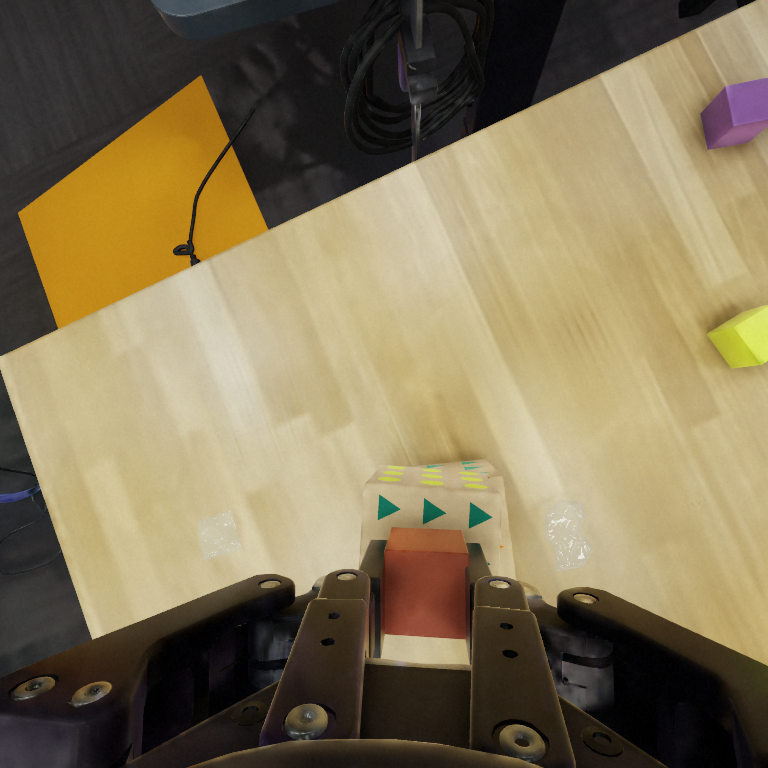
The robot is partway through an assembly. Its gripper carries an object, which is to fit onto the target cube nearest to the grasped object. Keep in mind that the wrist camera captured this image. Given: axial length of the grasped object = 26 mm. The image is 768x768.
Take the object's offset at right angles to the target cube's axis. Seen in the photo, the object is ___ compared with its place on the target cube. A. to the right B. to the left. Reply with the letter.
B
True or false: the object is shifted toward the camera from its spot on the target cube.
True
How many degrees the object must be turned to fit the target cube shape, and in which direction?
3° clockwise
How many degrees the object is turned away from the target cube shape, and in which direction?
3° counterclockwise
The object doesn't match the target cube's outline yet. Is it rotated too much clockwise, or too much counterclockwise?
It's rotated too much counterclockwise.
